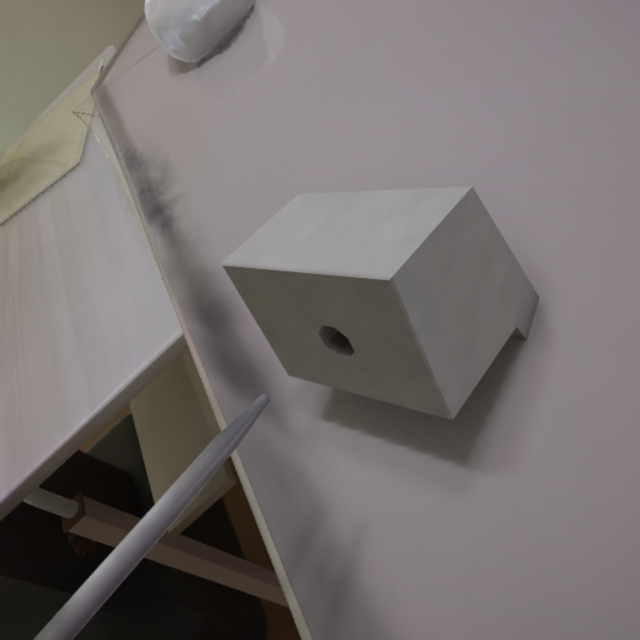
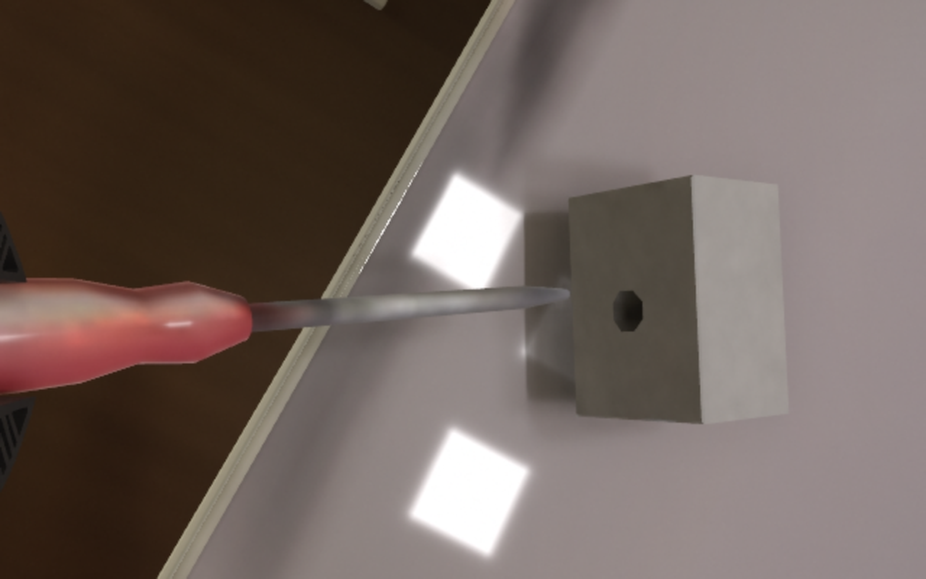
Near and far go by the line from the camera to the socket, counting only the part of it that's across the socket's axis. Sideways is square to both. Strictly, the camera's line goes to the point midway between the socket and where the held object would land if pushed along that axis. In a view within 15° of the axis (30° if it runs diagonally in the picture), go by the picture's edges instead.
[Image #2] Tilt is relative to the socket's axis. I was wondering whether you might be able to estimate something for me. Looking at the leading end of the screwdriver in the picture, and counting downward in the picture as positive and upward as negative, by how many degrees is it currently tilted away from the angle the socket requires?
-3°
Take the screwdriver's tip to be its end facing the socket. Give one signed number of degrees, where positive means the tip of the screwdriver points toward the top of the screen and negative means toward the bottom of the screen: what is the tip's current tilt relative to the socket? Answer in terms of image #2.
3
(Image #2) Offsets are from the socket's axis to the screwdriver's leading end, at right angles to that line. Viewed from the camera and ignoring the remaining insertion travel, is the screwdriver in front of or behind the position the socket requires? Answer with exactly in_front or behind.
in_front
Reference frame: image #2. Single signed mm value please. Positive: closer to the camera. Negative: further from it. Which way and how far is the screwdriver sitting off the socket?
1
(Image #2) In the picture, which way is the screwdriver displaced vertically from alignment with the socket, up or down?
Up
